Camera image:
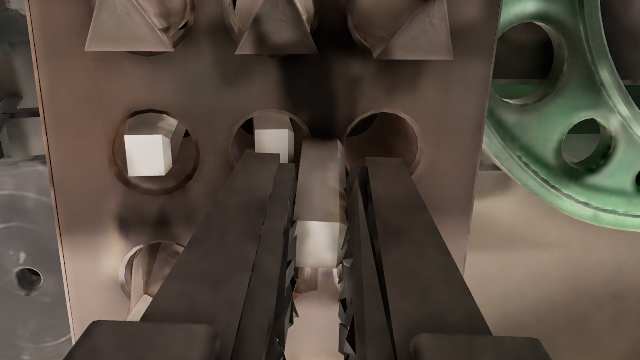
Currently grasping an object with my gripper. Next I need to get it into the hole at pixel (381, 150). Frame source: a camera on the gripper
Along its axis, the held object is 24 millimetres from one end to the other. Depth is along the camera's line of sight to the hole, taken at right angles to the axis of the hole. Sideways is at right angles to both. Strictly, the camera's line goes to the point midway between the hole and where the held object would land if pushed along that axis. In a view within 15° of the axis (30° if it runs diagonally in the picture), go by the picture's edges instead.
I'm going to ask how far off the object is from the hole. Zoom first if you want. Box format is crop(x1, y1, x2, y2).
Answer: crop(200, 10, 500, 310)
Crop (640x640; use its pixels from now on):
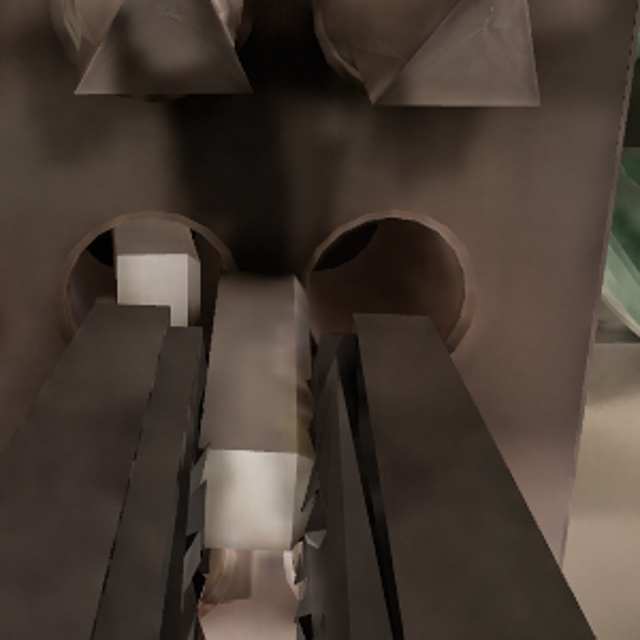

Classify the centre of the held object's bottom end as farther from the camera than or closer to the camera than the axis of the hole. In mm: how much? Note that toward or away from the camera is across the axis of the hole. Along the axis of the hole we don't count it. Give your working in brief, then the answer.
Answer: Leading end at [262, 312], hole at [387, 300]
Gap along the axis ≈ 2.1 mm
Pushed straight in, it lands at [258, 303]
Its miss has a component of 65.3 px closer to the camera
Scale that way ≈ 13.19 px/mm
Offset = 65.3 / 13.19 = 5.0 mm
Answer: 5.0 mm closer

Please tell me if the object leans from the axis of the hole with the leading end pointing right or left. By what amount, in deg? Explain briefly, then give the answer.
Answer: Leading end at [262, 312]
20 mm back along its center line: [255, 465]
If it were straight, that would be at [312, 426]
The difference has a component of 69.3 px left
At about 18.57 px/mm, that's 69.3 / 18.57 = 3.7 mm
Its rear end leans asin(3.7 / 20) = 11° that way, so its leading end points right
Answer: 11° right

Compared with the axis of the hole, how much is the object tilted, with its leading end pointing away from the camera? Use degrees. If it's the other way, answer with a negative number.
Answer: -1
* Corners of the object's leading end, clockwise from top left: [220, 269], [308, 274], [302, 353], [217, 349]
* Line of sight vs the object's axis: 24°
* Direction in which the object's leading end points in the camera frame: [0.02, -0.45, 0.89]
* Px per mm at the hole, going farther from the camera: 13.0
